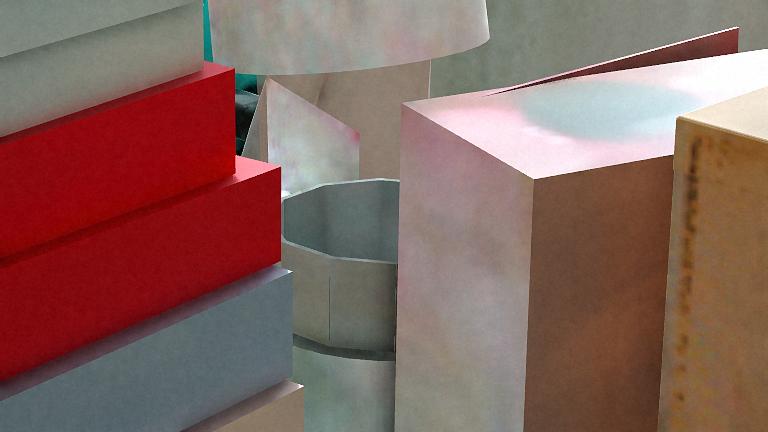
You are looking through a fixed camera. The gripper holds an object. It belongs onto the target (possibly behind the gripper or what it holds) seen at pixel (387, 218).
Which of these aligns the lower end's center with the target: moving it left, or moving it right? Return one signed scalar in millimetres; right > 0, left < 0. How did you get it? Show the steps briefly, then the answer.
Lower end at (351, 50), target at (387, 218)
Gap along the axis ≈ 34.8 mm
Pushed straight on, it lands at (349, 197)
Its miss has a component of 38.6 px left
Scale that way ≈ 4.46 px/mm
Offset = 38.6 / 4.46 = 8.7 mm
So: 8.7

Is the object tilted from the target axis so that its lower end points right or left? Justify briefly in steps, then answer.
Lower end at (351, 50)
10 mm back along its center line: (347, 5)
If it were straight, that would be at (352, 6)
The difference has a component of 5.2 px left
At about 4.54 px/mm, that's 5.2 / 4.54 = 1.1 mm
Its top leans asin(1.1 / 10) = 6° that way, so its lower end points right
So: Right

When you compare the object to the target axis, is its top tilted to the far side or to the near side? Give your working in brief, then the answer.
If it were straight, the object would be seen about 74° from end-on
It's seen about 82° from end-on
Its top leans 82 - 74 = 8° to the far side, so its lower end points to the near side
So: Far side

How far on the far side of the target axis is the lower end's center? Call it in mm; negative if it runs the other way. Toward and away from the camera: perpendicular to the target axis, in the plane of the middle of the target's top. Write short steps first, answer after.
Lower end at (351, 50), target at (387, 218)
Gap along the axis ≈ 34.8 mm
Pushed straight on, it lands at (349, 197)
Its miss has a component of 20.7 px to the far side
Scale that way ≈ 1.52 px/mm
Offset = 20.7 / 1.52 = 13.6 mm
So: 13.6

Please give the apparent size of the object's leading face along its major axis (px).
276

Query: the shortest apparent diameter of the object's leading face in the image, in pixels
39

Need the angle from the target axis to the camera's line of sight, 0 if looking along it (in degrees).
70

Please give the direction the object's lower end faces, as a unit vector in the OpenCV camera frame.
[0.10, 0.97, 0.21]
